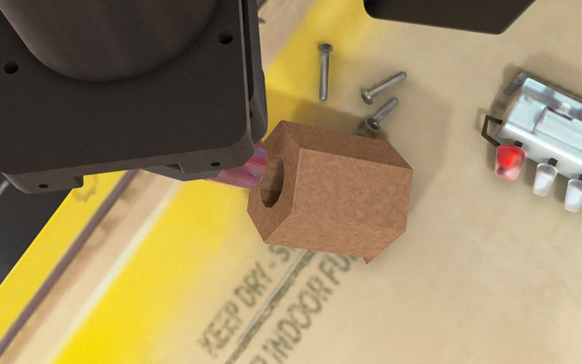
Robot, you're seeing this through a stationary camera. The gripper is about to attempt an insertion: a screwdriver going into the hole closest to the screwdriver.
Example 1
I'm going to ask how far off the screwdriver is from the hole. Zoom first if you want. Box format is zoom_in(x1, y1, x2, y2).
zoom_in(190, 110, 340, 260)
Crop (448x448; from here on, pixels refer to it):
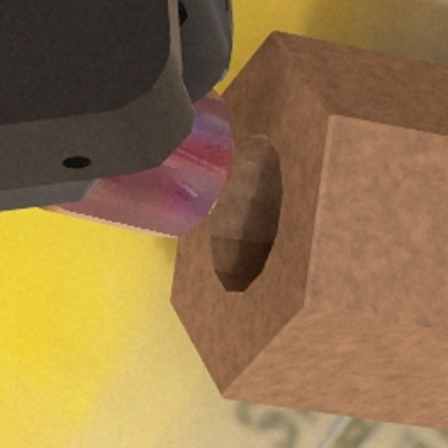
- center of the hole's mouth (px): (245, 213)
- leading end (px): (205, 165)
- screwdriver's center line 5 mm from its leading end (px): (175, 157)
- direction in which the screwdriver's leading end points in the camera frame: [0.76, 0.19, 0.62]
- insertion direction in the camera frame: [0.89, 0.15, 0.43]
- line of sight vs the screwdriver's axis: 54 deg
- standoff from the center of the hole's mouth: 0.94 cm
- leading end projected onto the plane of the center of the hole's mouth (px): (270, 177)

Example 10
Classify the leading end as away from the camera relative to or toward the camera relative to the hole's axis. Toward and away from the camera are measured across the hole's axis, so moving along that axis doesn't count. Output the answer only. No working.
toward

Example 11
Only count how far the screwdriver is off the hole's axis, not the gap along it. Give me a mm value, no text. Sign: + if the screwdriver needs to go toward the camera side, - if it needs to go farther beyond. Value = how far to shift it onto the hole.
-5.7

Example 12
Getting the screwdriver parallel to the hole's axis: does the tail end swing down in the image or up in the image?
down

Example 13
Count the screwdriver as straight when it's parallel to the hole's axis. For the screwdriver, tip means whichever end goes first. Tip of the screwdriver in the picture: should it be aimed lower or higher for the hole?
higher

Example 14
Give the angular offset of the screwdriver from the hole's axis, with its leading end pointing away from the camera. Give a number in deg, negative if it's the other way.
13
